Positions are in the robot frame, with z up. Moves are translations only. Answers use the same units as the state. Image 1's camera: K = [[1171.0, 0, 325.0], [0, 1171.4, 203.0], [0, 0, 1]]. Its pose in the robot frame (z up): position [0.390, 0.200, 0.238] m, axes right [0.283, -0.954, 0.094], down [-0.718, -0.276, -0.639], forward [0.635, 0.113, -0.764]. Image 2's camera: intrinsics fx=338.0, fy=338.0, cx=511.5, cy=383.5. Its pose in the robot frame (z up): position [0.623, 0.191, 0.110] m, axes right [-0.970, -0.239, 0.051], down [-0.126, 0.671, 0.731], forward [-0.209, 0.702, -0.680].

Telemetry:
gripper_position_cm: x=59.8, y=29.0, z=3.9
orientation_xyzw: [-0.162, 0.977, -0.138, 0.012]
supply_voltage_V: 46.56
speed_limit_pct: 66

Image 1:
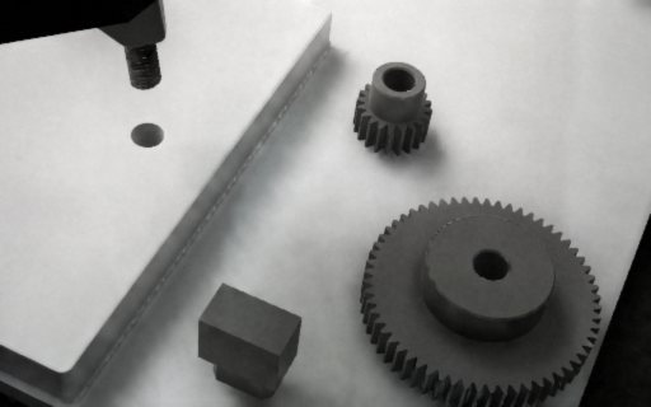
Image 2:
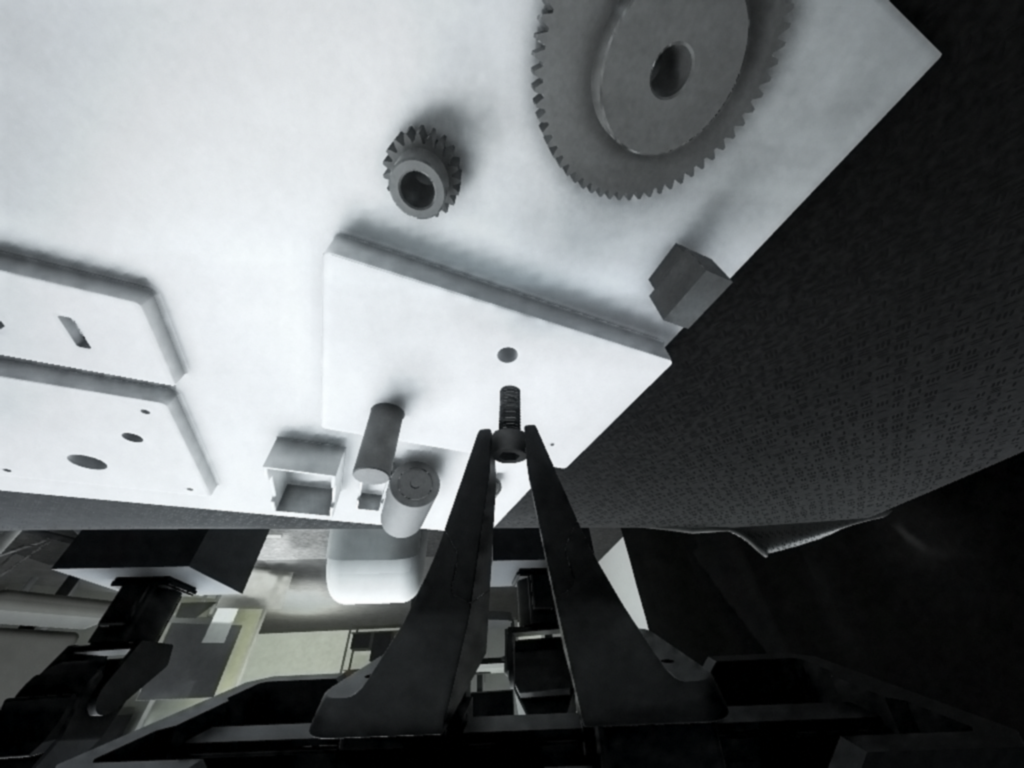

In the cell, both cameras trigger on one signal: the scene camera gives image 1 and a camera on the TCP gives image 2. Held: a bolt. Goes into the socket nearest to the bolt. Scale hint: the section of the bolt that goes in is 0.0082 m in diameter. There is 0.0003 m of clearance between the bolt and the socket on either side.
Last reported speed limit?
66%
